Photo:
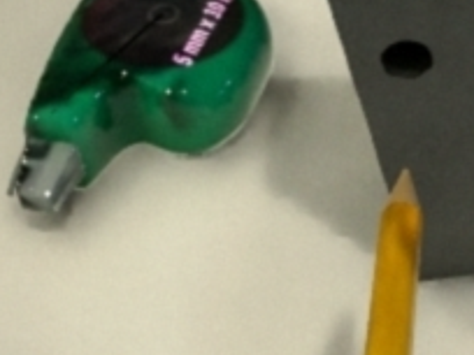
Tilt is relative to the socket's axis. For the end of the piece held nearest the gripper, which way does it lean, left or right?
left
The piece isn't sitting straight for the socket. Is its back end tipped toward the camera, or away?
Toward
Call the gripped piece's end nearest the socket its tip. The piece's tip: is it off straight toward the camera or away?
Away, by 12°.
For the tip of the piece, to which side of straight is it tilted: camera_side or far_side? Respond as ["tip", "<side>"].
["tip", "far_side"]
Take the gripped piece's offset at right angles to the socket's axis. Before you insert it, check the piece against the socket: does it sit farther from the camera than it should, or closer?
Farther
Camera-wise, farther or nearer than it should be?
Farther
